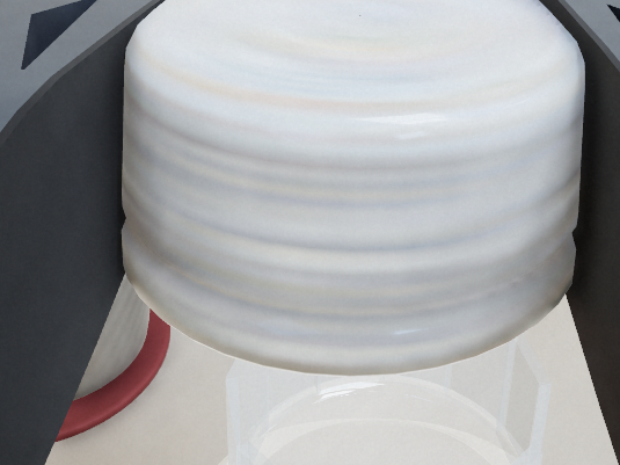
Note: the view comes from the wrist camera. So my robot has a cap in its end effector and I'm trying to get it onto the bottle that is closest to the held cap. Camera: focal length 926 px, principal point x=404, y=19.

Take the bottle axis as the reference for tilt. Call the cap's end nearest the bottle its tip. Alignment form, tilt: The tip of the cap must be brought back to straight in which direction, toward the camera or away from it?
The tip must be brought back 6° away from the camera.
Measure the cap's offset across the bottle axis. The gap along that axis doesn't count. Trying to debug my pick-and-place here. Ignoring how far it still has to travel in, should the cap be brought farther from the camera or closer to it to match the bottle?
Farther
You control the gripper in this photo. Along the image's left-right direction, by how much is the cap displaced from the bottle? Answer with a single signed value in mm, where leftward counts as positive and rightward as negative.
+4.3 mm
